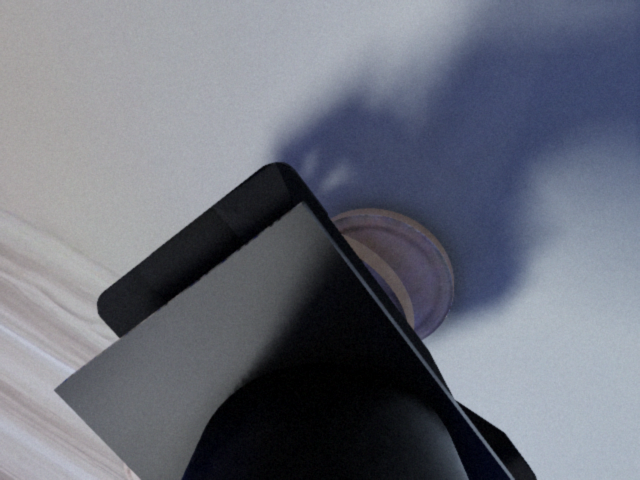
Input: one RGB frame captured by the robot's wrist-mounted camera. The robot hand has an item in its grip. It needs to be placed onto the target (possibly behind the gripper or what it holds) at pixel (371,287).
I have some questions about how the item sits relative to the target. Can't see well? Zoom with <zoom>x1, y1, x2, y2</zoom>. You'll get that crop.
<zoom>150, 70, 540, 460</zoom>
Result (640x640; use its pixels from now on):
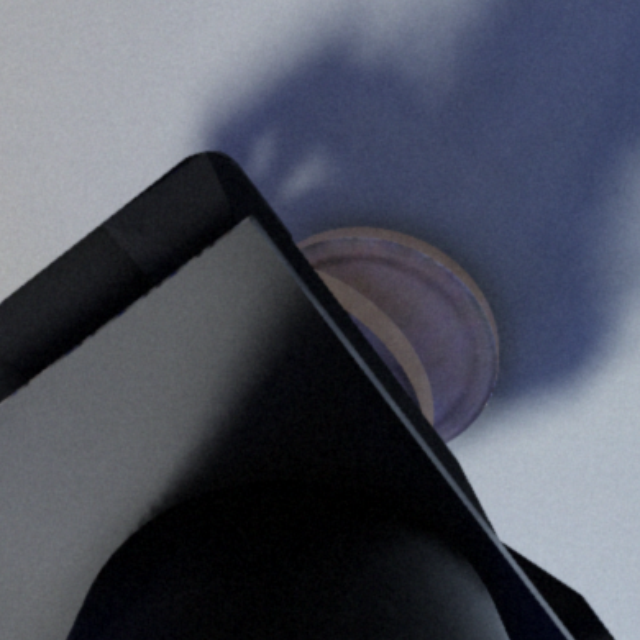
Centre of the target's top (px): [363, 356]
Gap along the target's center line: 0.0192 m
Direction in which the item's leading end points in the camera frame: [0.46, -0.51, 0.73]
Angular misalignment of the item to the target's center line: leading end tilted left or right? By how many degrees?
Right, 7°
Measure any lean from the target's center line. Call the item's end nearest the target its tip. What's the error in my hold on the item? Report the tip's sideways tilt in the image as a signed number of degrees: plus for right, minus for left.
7°
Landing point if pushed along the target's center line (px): [316, 343]
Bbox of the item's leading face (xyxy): [184, 257, 435, 479]
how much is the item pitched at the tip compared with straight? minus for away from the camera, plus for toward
+11°
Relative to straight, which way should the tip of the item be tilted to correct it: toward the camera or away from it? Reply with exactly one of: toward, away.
away
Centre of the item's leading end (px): [299, 377]
